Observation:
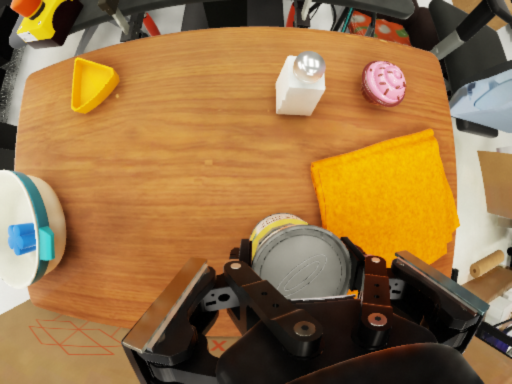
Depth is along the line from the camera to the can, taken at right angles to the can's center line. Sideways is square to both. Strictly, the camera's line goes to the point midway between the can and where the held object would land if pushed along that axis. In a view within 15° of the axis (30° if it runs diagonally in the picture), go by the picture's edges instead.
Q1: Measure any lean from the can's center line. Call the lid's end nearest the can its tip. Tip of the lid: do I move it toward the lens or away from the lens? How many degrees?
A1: Toward the lens, 4°

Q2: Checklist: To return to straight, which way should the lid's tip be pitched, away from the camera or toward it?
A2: The tip should be pitched 4° toward the camera.
